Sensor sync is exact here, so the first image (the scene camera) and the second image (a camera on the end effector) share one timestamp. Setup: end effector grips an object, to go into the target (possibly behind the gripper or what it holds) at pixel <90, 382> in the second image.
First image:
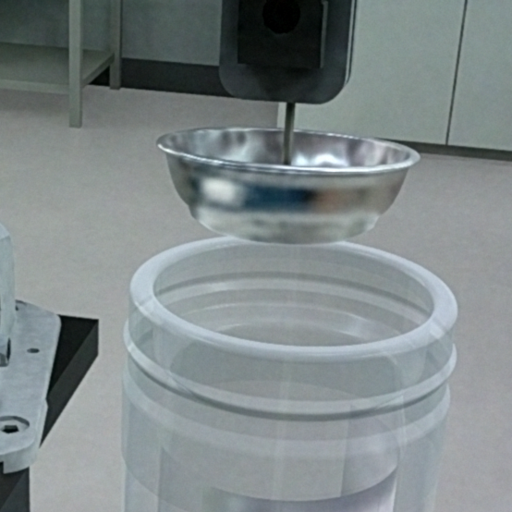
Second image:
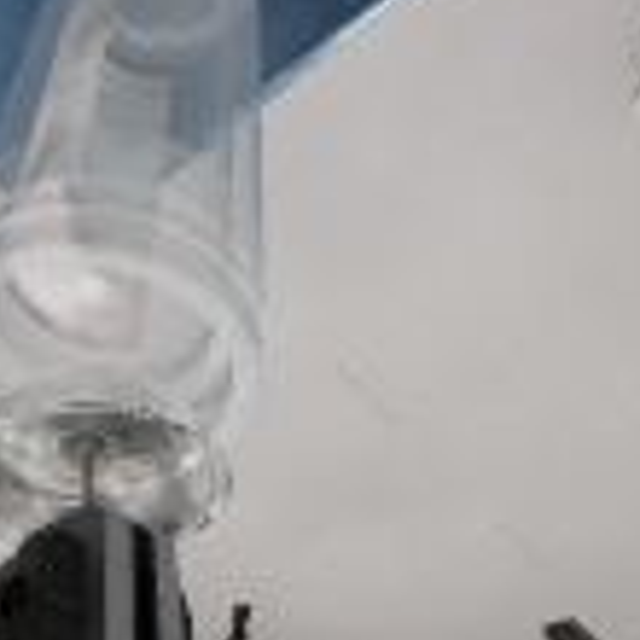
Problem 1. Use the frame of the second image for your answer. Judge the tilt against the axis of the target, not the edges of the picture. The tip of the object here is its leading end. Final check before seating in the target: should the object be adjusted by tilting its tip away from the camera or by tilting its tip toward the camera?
It should be adjusted by tilting its tip 4° away from the camera.
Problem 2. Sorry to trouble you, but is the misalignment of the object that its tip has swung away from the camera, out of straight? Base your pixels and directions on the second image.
No
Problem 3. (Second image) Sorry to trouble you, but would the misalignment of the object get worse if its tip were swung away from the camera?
No
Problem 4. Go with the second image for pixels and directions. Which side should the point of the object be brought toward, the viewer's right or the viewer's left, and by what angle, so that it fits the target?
The viewer's right, 6°
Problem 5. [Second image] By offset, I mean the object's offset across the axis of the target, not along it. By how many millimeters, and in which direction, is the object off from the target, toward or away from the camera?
3.3 mm toward the camera
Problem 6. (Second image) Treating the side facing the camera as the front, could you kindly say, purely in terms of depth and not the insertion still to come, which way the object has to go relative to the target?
Toward the back
